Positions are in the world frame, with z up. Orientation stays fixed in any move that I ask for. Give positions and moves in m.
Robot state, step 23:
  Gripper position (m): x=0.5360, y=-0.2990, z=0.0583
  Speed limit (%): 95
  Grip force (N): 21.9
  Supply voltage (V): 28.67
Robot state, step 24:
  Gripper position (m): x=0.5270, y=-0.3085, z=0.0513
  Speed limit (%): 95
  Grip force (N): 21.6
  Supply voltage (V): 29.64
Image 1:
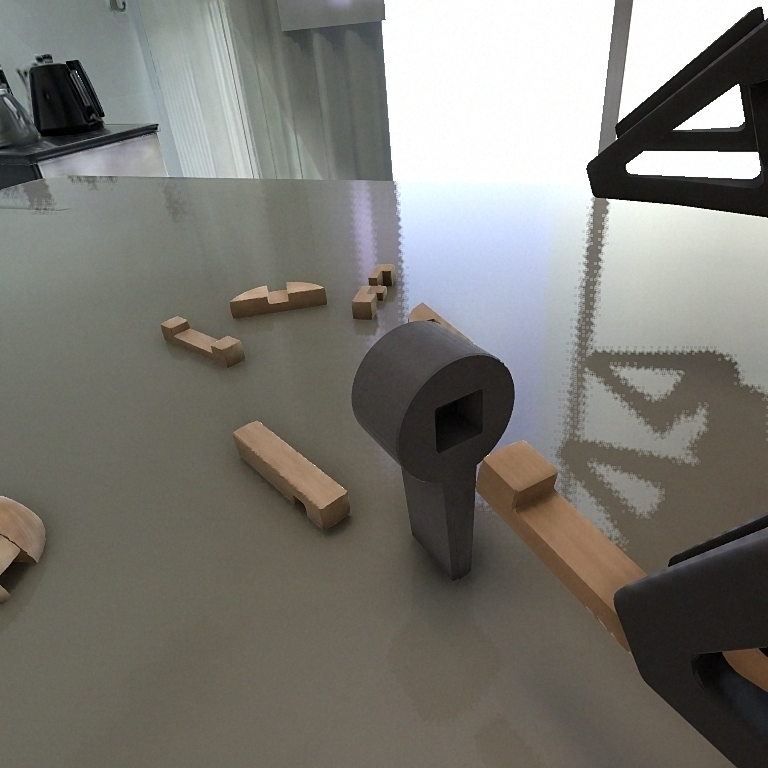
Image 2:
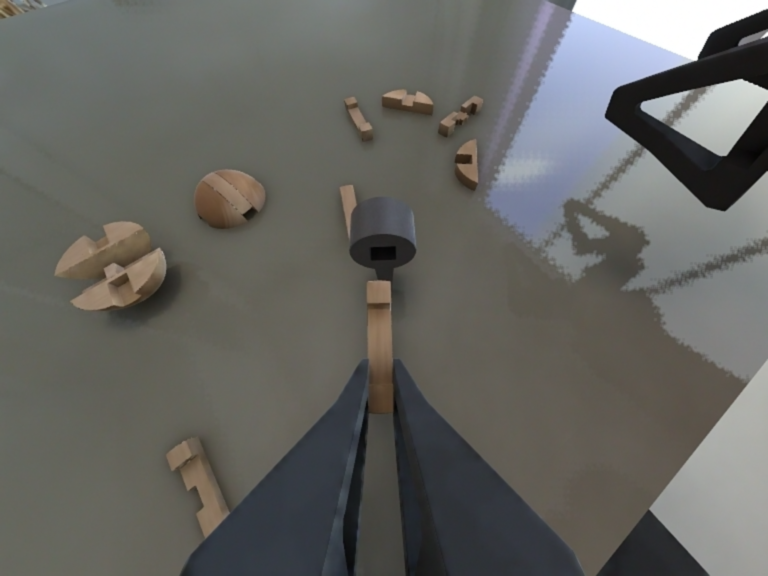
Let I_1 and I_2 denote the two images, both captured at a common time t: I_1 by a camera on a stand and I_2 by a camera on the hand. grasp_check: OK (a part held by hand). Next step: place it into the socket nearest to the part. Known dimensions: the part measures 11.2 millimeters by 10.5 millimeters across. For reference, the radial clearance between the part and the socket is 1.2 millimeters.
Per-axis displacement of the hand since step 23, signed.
x=-0.0090, y=-0.0095, z=-0.0070
